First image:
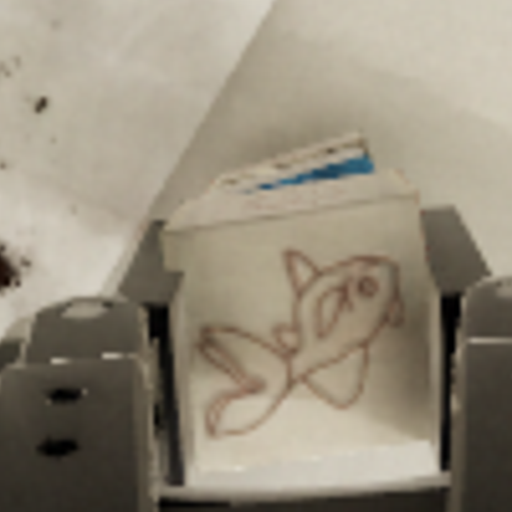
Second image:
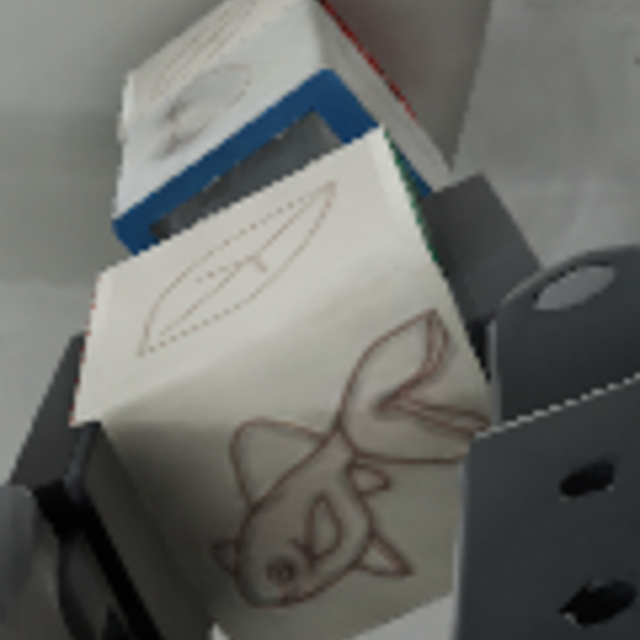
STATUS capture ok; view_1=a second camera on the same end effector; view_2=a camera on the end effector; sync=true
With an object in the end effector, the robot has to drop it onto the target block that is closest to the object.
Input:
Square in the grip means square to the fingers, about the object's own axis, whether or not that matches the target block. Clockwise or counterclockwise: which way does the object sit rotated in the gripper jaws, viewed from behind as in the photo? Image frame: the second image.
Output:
Counterclockwise
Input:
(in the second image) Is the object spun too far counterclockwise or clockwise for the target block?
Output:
Clockwise
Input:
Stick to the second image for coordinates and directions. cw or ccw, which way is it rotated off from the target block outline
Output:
cw
